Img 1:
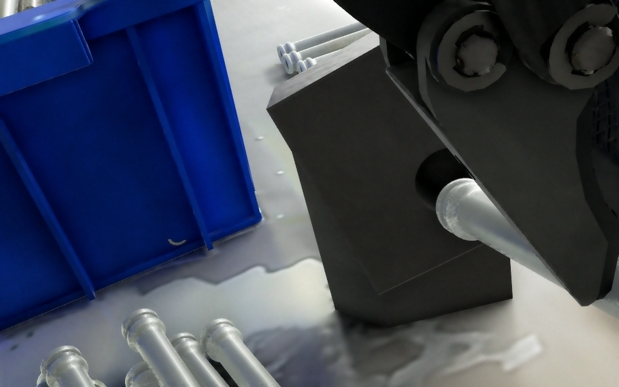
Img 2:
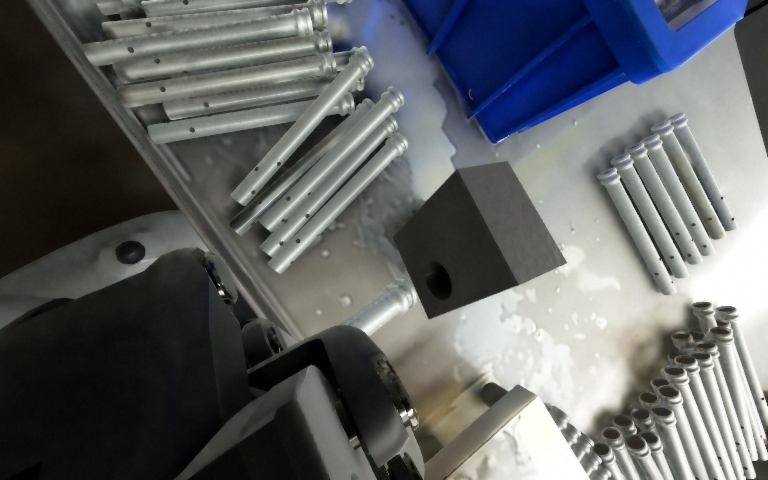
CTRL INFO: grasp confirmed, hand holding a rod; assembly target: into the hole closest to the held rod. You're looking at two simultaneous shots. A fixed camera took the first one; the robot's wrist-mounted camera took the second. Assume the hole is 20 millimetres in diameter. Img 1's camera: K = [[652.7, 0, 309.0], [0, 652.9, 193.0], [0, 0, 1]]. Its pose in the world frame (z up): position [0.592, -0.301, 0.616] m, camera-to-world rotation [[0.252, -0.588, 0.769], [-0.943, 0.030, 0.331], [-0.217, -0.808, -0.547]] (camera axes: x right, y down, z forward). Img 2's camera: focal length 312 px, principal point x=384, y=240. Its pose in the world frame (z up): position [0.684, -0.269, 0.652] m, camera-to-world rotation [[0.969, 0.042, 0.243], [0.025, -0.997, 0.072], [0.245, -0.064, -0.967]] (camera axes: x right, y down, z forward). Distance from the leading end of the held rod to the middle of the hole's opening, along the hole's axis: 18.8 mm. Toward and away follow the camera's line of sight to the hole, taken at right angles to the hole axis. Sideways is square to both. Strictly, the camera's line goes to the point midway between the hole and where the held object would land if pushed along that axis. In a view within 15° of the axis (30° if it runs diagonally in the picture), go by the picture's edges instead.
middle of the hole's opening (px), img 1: x=450, y=181
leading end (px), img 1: x=461, y=205
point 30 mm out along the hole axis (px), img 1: x=472, y=221
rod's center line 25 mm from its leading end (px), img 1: x=502, y=224
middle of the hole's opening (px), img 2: x=437, y=280
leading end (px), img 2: x=406, y=291
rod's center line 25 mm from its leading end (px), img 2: x=366, y=320
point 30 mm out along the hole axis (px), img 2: x=386, y=300
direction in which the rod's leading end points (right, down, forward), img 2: [0.70, -0.39, 0.60]
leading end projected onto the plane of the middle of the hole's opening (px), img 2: x=437, y=279
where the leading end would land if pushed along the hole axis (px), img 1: x=448, y=181
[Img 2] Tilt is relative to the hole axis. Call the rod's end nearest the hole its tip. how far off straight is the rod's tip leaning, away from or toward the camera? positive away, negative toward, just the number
+6°
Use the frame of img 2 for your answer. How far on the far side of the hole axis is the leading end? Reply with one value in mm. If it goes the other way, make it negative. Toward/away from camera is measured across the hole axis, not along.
0
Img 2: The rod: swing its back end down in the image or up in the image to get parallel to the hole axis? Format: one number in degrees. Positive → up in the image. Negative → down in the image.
13
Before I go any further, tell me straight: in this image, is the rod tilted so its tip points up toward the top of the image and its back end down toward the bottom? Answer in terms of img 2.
Yes
